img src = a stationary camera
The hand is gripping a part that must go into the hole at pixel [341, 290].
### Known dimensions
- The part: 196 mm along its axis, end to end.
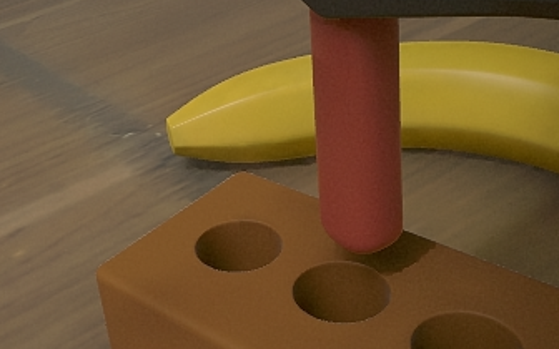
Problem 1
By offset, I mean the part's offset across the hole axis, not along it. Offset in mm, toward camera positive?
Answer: -9 mm

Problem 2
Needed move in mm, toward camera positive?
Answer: 9 mm

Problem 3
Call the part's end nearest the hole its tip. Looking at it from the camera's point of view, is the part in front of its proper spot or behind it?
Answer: behind

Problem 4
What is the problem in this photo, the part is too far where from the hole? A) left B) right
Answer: B
